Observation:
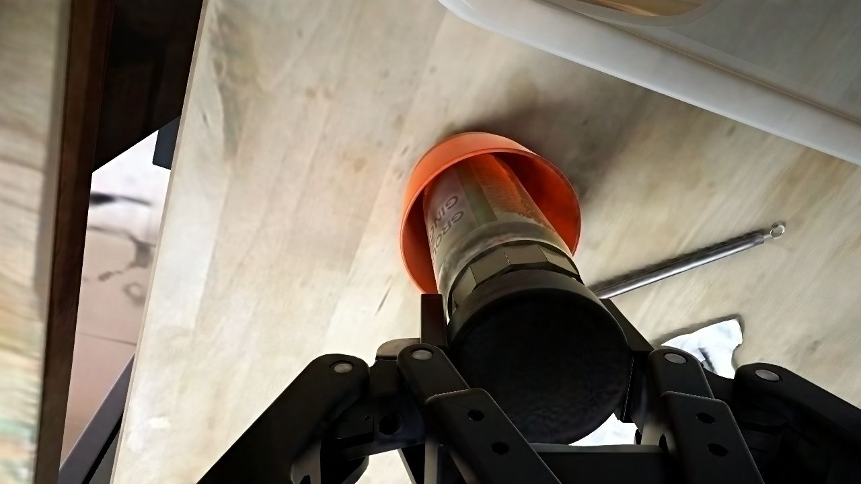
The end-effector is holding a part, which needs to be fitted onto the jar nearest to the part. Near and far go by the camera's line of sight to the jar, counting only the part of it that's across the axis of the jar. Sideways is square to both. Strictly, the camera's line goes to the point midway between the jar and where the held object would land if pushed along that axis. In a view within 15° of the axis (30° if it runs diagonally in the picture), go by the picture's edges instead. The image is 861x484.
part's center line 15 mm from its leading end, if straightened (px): (543, 384)
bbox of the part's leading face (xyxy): [442, 267, 611, 420]
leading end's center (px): (526, 347)
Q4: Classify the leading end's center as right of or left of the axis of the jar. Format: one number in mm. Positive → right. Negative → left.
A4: -3
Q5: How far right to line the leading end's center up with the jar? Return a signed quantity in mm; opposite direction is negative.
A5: +3
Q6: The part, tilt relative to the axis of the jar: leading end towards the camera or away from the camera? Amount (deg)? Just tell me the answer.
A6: away, 11°
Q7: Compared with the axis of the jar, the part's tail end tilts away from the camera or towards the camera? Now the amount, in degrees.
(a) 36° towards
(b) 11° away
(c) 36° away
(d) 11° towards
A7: d
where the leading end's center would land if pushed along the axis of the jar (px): (517, 326)
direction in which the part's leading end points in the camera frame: [-0.02, -0.29, 0.96]
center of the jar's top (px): (525, 322)
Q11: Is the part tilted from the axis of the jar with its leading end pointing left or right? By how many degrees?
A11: right, 1°
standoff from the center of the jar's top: 11 mm
